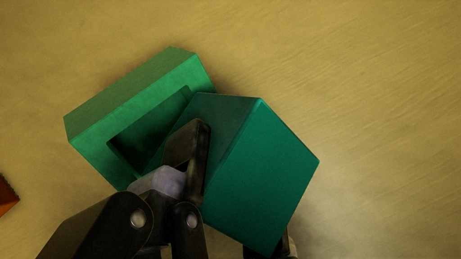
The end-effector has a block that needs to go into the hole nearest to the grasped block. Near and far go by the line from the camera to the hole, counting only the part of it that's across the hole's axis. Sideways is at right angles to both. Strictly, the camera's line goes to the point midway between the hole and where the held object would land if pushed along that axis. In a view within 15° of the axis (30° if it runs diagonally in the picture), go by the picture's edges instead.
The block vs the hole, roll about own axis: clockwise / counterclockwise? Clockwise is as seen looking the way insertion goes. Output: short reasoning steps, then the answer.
Across its leading end, its midline runs from (177, 198) to (227, 119)
Matched to the hole, that would run from (168, 191) to (234, 127)
So it's rolled about 16° counterclockwise
=> Counterclockwise
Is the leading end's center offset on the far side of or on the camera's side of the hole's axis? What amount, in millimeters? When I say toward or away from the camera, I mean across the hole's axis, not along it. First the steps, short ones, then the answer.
Leading end at (203, 157), hole at (173, 147)
Gap along the axis ≈ 18.3 mm
Pushed straight in, it lands at (190, 144)
Its miss has a component of 10.2 px away from the camera
Scale that way ≈ 1.48 px/mm
Offset = 10.2 / 1.48 = 6.9 mm
=> Far side, 6.9 mm
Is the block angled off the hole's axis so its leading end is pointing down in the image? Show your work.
Leading end at (203, 157)
30 mm back along its center line: (237, 172)
If it were straight, that would be at (232, 183)
The difference has a component of 11.7 px up in the image
At about 2.2 px/mm, that's 11.7 / 2.2 = 5.3 mm
Its back end leans asin(5.3 / 30) = 10° that way, so its leading end points down in the image
=> Yes
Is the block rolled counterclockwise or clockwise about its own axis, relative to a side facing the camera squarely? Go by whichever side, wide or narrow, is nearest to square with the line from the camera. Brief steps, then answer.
Across its leading end, its midline runs from (177, 198) to (227, 119)
Square to the camera, that would run from (184, 201) to (222, 115)
So it's rolled about 10° clockwise
=> Clockwise
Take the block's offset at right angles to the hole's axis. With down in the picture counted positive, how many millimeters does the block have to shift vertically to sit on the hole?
7.6 mm
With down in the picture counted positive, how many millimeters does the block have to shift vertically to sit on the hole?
7.6 mm
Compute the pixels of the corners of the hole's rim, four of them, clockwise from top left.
(104, 142), (186, 83), (227, 150), (160, 204)
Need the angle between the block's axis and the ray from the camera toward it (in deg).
34°
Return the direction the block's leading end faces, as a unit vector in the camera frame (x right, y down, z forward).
[-0.59, -0.15, 0.79]
